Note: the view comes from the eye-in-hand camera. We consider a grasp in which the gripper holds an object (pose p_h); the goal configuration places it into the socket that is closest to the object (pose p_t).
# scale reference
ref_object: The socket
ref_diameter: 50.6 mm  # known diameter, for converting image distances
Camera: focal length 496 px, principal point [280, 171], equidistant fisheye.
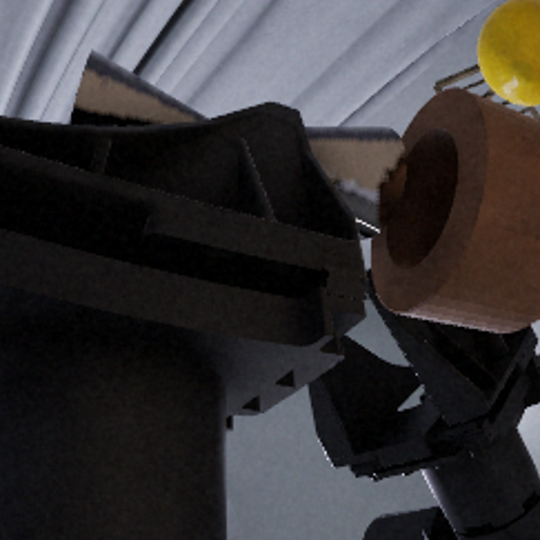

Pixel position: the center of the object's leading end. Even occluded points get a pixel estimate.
[371, 182]
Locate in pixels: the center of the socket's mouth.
[418, 197]
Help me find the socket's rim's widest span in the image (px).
146
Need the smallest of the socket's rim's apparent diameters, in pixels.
61
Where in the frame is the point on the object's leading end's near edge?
[404, 191]
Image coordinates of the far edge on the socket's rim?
[393, 190]
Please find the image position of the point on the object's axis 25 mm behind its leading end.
[317, 168]
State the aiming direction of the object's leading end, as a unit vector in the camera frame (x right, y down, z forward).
[0.90, 0.23, 0.37]
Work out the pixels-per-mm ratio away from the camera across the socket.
1.2
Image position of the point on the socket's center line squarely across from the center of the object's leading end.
[397, 191]
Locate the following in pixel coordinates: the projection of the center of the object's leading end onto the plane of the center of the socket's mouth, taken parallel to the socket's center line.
[390, 188]
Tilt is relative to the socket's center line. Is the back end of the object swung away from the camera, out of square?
No
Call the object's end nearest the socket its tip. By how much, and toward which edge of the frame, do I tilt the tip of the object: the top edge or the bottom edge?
2° toward the bottom edge
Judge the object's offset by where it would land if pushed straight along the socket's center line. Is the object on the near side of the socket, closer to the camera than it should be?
No
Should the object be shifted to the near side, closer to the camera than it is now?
Yes
